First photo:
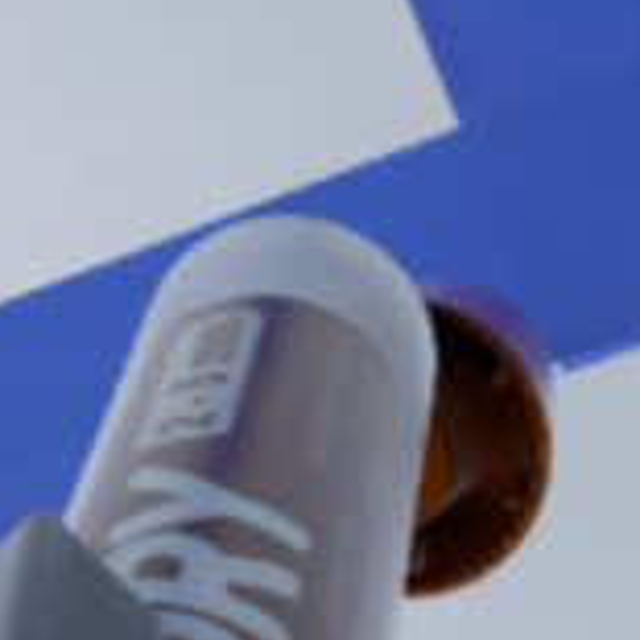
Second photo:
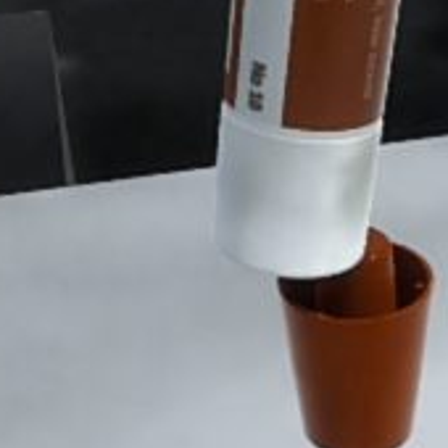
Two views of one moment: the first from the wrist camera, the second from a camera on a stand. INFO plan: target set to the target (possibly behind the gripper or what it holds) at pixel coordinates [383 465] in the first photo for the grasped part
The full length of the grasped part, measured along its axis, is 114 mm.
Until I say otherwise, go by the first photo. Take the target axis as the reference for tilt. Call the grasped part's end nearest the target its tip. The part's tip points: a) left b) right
a
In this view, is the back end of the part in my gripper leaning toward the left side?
No
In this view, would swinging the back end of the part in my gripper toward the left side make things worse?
No
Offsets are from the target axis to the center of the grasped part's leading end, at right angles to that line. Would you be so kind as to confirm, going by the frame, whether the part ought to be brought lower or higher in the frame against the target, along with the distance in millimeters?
Lower, 7 mm
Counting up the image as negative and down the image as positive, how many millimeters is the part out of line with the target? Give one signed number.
-7 mm
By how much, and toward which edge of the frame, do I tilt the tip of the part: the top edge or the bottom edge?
7.3° toward the bottom edge
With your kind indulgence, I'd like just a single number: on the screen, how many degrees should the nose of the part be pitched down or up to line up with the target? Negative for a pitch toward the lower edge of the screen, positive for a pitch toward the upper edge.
-7.3°
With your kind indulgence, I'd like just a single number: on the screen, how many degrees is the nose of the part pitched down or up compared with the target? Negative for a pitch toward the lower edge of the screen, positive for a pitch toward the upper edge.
+7.3°
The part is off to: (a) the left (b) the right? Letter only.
a
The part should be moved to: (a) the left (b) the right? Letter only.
b
